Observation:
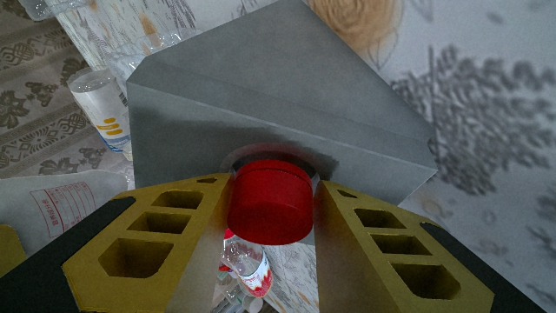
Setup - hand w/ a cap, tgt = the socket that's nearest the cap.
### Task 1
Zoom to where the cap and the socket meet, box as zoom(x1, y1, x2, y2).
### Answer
zoom(170, 60, 370, 260)
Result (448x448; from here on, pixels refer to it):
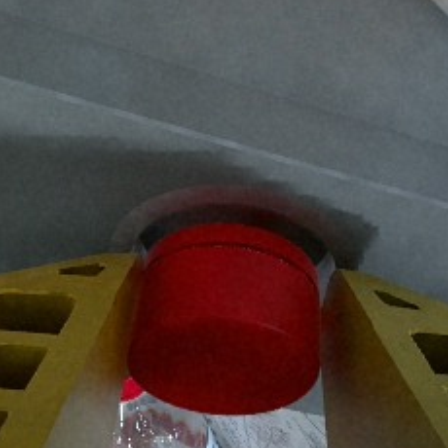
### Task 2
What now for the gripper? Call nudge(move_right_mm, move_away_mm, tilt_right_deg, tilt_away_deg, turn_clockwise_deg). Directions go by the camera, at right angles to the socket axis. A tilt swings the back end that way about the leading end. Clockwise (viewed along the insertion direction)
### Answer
nudge(0.2, -0.1, 0, 0, 0)
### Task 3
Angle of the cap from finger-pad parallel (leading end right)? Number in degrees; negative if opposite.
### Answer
2
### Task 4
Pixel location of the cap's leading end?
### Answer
(228,282)
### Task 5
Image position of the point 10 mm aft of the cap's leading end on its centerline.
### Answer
(224,334)
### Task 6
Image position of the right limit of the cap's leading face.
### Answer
(317,290)
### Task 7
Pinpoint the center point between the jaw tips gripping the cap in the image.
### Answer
(231,287)
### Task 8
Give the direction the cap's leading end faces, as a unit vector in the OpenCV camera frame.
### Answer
[0.06, -0.73, 0.68]
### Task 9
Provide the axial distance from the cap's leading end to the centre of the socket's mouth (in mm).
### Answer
1.2
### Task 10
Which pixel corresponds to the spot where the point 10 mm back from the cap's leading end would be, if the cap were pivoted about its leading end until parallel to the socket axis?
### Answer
(224,334)
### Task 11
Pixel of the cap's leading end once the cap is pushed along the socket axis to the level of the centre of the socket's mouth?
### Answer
(229,277)
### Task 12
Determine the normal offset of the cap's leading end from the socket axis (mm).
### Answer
0.2
